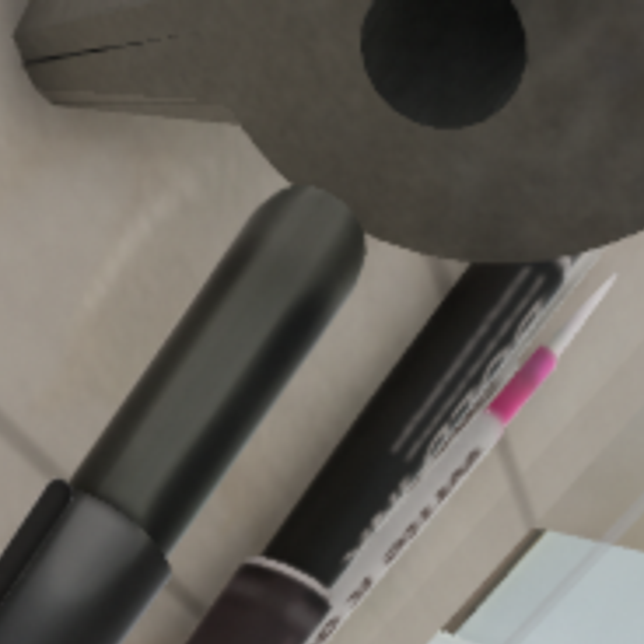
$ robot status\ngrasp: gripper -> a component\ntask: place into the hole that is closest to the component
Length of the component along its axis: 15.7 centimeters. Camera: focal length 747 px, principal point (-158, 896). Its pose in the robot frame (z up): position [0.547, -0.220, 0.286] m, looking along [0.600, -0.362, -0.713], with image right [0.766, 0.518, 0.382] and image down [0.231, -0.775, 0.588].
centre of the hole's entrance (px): (439, 53)
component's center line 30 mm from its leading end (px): (118, 518)
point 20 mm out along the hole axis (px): (264, 309)
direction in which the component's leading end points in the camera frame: [0.54, -0.79, -0.29]
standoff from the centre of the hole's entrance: 9.6 mm
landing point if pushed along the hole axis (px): (396, 113)
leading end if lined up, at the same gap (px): (350, 183)
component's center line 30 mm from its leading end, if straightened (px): (116, 524)
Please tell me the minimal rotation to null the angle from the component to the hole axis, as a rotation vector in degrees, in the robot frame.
[3, 0, 3]
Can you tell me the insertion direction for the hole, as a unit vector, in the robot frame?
[0.00, 1.00, 0.00]
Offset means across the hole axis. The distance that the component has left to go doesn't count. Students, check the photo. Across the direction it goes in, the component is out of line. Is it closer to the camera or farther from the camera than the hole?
Farther
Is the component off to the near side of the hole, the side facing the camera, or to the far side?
far
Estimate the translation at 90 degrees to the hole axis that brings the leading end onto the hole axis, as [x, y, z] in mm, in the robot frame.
[-4.7, 0.0, 5.5]
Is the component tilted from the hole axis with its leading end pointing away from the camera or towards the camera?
away
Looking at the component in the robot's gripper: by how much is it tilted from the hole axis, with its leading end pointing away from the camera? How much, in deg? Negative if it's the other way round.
5
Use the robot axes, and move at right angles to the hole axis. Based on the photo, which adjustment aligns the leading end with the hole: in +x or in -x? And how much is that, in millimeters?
-x, 4.7 mm
